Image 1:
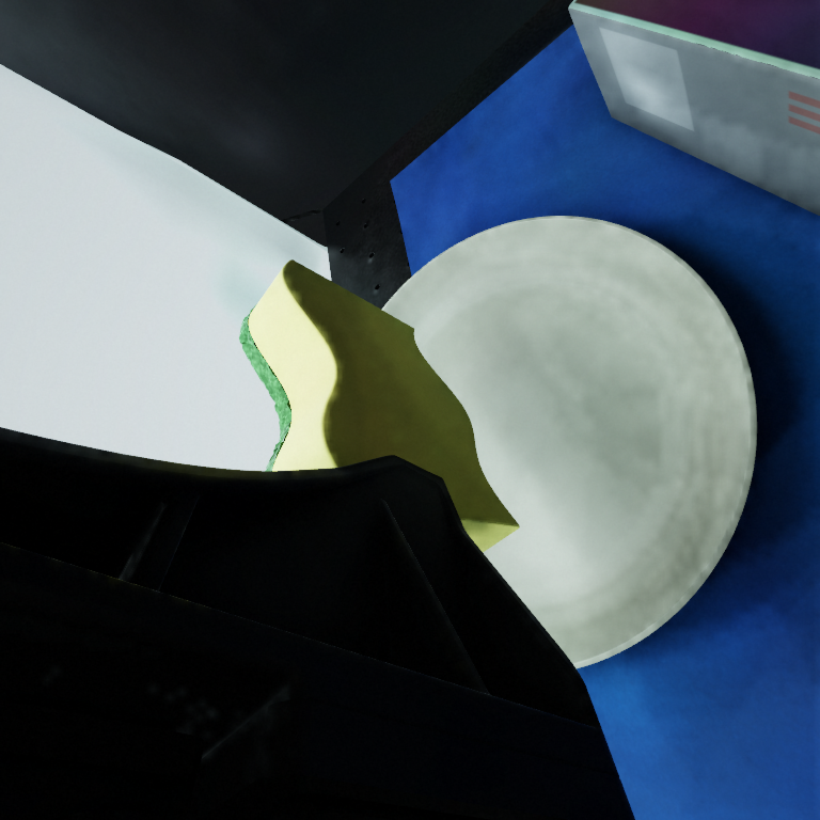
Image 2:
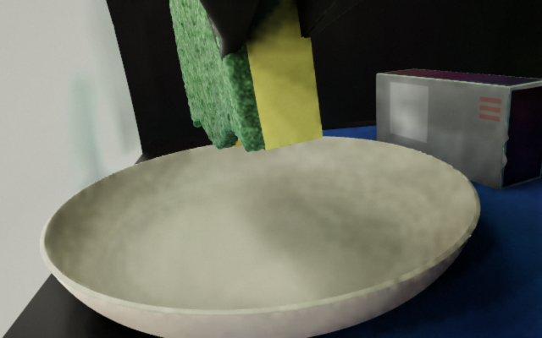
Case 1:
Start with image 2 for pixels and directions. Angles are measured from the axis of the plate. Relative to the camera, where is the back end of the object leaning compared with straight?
Away from the camera
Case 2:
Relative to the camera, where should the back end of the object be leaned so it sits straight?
Toward the camera
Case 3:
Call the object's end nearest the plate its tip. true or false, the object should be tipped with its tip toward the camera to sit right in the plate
false
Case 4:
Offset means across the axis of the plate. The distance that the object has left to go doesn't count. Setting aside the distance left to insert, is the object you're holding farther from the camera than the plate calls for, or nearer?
Nearer
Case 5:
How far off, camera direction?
9.3 mm too close to the camera.
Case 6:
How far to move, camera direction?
9.3 mm away from the camera.
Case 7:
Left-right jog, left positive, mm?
-3.6 mm
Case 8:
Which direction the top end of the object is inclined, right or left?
It is inclined to the left.
